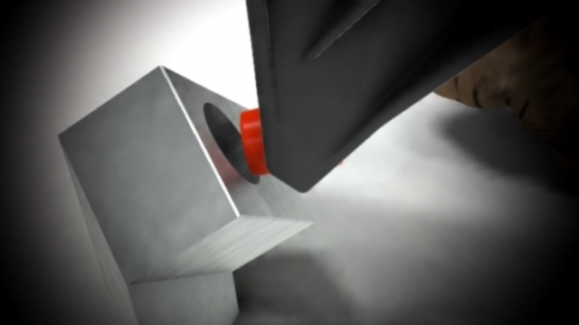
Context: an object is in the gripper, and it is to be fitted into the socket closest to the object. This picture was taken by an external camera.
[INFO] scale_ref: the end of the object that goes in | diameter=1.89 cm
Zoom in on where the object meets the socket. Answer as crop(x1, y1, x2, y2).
crop(170, 80, 330, 240)
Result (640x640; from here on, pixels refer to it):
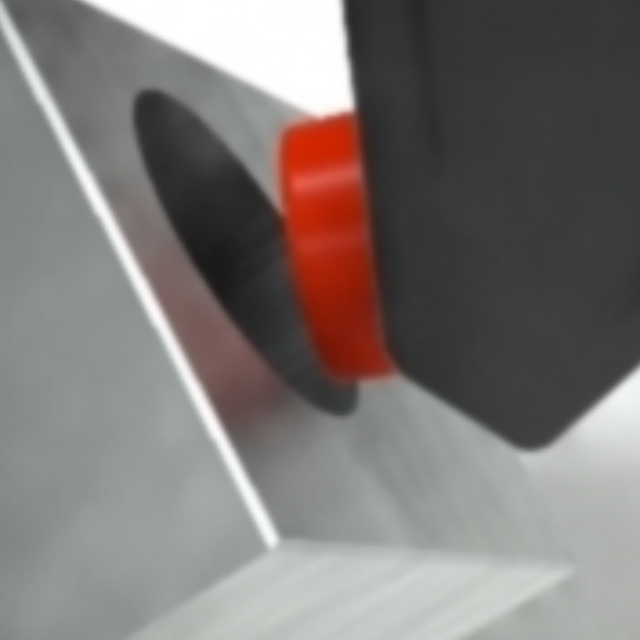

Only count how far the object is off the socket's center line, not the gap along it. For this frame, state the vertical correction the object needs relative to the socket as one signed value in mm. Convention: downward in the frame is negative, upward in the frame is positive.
+2.3 mm

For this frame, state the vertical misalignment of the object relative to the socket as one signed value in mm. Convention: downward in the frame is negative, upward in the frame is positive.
-2.3 mm

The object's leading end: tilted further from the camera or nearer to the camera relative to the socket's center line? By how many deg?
nearer, 4 deg

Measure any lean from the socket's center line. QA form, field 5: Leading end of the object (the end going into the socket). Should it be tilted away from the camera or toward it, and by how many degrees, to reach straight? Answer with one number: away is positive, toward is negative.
4°

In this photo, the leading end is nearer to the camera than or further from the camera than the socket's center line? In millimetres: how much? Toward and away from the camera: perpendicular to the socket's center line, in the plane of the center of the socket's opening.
nearer, 1.1 mm

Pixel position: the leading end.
(311, 255)

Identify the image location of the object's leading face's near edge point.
(292, 272)

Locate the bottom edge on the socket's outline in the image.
(352, 413)

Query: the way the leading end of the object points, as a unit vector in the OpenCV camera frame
[-0.98, 0.18, 0.11]

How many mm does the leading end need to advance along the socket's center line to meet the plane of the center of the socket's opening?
3.7 mm

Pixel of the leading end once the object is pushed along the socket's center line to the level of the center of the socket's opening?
(264, 285)

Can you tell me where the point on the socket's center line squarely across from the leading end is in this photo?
(295, 222)
